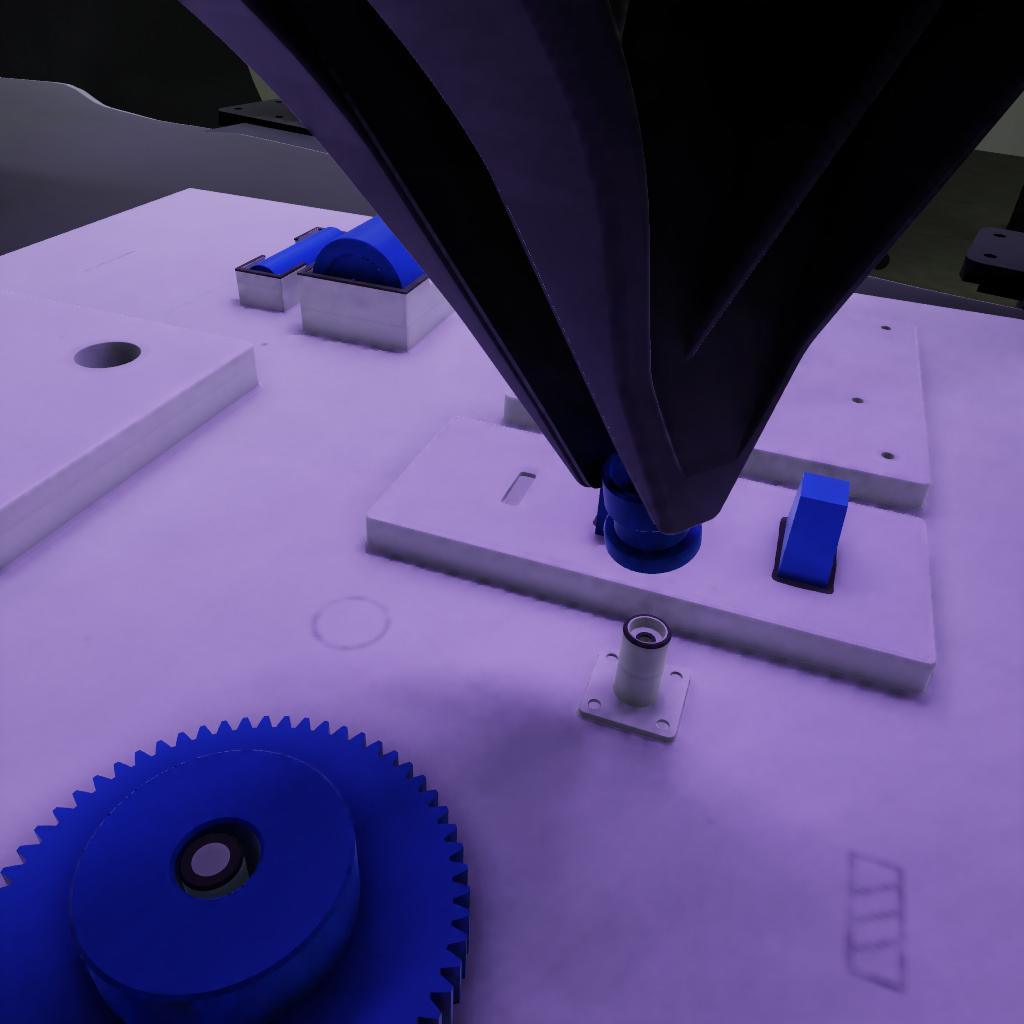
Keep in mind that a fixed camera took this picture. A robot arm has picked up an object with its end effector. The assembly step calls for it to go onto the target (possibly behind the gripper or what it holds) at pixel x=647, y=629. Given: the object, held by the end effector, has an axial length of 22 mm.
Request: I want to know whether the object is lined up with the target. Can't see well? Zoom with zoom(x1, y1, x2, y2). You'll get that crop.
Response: zoom(510, 470, 750, 710)
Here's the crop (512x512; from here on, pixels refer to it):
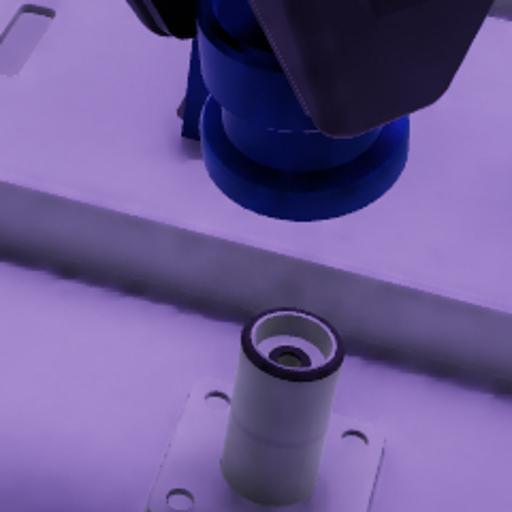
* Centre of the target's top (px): (293, 340)
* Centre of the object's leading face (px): (304, 148)
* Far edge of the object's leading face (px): (315, 75)
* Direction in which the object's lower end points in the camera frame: [0.15, 0.69, 0.70]
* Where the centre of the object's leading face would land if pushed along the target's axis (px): (266, 361)

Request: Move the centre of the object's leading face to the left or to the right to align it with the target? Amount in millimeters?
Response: 1.8 mm right

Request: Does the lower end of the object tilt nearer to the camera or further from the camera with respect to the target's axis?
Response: Further

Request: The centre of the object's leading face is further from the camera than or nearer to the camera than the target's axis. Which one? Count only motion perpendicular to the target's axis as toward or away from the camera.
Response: Nearer

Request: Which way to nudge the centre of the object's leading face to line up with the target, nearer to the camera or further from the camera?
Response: Further
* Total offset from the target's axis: 3.6 mm
